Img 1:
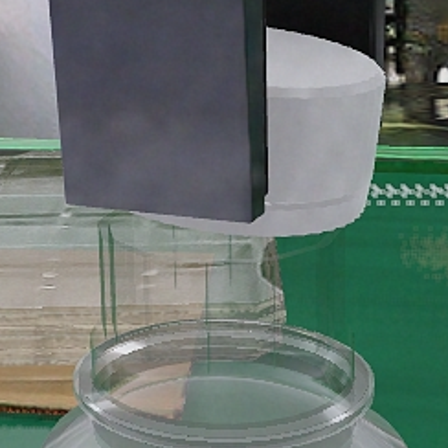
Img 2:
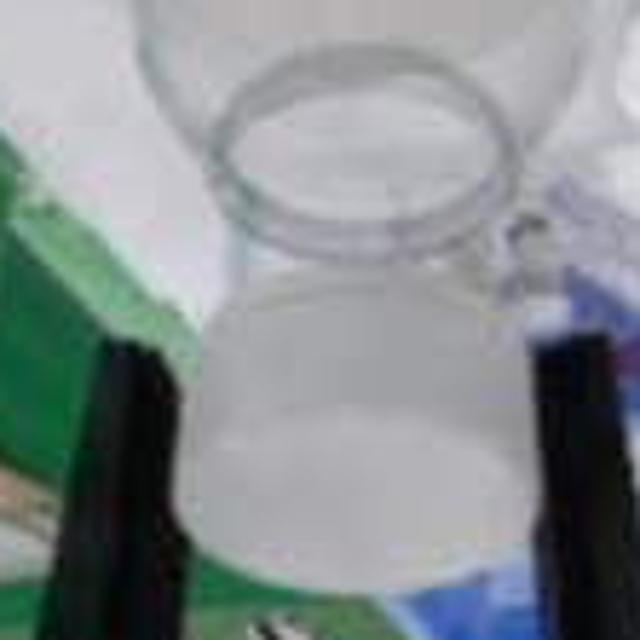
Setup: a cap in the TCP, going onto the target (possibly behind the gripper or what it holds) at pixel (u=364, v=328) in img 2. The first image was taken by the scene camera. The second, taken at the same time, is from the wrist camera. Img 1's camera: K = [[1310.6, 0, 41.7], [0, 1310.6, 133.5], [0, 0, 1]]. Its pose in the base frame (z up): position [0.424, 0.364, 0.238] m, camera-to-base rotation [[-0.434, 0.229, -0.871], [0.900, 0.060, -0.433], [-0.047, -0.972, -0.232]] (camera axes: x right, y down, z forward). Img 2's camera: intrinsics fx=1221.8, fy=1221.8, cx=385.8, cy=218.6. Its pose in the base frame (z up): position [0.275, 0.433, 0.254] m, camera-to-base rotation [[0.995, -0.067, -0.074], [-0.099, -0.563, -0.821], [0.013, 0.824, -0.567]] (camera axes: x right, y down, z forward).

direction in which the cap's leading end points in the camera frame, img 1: [-0.08, 0.95, 0.29]
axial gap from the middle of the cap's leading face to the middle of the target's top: 5.4 mm

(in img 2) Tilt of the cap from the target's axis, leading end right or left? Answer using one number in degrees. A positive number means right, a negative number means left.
+1
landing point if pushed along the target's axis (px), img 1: [221, 222]
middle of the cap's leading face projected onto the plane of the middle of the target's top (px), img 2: [359, 328]
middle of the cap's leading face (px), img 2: [359, 370]

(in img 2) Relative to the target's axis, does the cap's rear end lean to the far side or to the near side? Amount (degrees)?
near side, 8°

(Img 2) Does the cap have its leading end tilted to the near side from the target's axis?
no
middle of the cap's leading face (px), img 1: [220, 184]
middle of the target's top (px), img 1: [219, 223]
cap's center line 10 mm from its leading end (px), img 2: [358, 446]

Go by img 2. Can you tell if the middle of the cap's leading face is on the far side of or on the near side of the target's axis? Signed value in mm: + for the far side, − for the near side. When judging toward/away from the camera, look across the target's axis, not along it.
-0.1
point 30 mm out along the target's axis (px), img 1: [215, 3]
